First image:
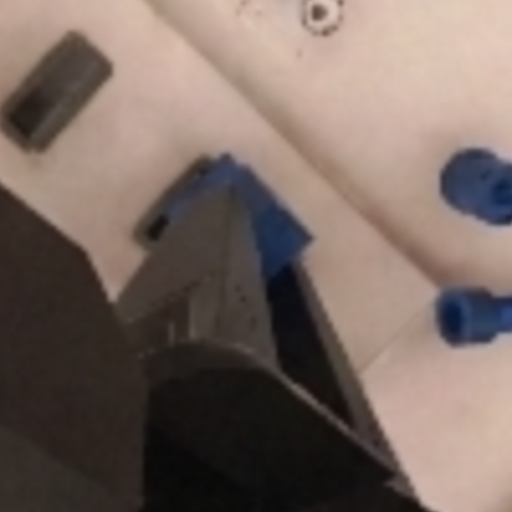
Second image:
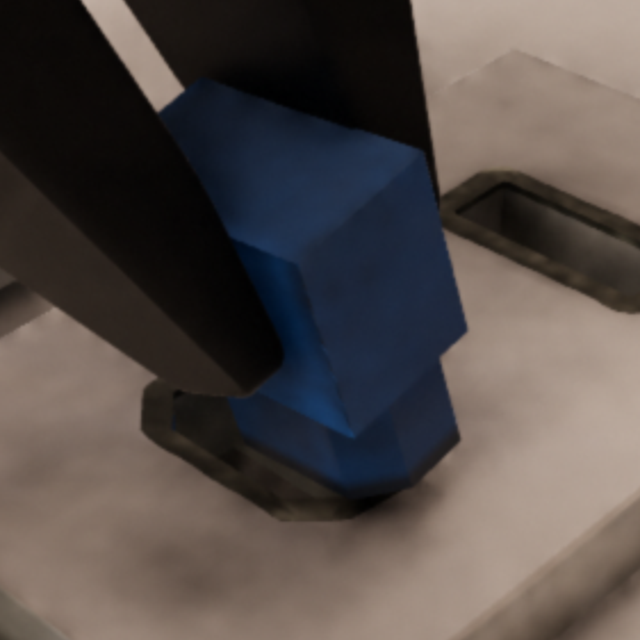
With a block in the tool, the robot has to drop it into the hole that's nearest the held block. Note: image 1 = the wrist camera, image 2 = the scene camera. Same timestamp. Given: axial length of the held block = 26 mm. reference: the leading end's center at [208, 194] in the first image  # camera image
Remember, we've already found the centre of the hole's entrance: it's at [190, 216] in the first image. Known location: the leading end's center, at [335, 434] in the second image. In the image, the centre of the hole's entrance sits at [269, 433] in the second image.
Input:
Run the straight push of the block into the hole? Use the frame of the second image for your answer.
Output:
Not yet. Tilt the block's rear end 14 degrees right and 5 degrees away from the camera, pivoting on its leading end. Shift the block 5.0 mm left and 3.0 mm away from the camera. Then slide it straight in.
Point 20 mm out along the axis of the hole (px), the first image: [214, 243]
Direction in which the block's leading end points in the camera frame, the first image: [-0.23, -0.49, 0.84]
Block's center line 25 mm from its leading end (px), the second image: [248, 169]
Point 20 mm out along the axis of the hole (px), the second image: [268, 212]
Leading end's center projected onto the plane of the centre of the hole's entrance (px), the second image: [335, 458]
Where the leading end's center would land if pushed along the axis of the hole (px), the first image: [205, 191]
